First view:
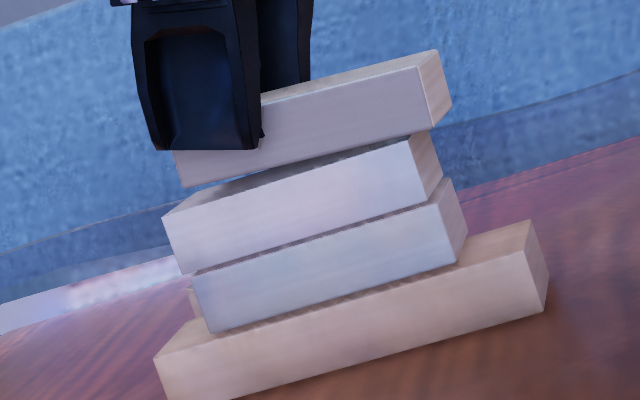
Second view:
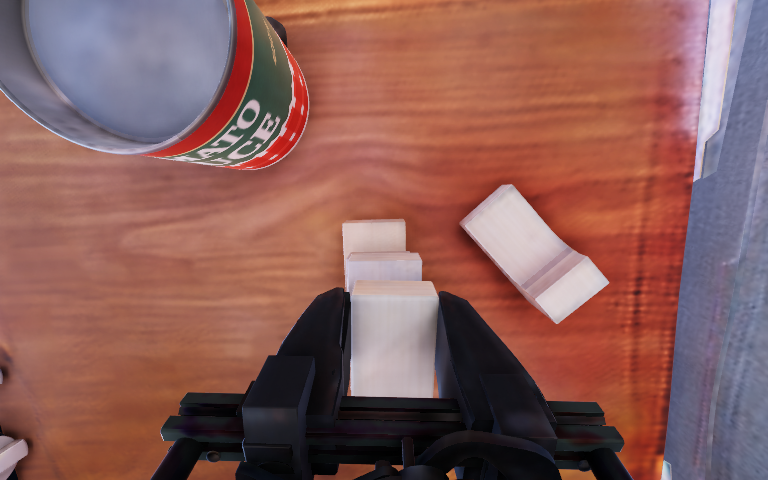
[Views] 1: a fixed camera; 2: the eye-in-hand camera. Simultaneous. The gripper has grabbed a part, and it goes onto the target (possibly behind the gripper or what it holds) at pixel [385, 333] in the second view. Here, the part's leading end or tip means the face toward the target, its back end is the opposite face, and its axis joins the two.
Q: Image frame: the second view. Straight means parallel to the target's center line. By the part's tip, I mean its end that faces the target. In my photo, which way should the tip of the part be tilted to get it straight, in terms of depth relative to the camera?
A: Away from the camera
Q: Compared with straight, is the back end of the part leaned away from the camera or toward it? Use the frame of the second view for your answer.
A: Away from the camera
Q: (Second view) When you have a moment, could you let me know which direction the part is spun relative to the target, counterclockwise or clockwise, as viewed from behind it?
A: Clockwise
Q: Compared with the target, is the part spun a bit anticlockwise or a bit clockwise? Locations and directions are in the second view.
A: clockwise
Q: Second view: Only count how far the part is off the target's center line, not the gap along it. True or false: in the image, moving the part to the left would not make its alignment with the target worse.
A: True
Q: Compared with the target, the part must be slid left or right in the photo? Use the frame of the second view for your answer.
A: Left
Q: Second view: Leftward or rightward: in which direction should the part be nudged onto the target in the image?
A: Leftward
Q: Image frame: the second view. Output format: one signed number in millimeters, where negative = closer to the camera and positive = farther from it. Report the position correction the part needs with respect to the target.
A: -6.6
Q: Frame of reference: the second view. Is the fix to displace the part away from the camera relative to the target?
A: No
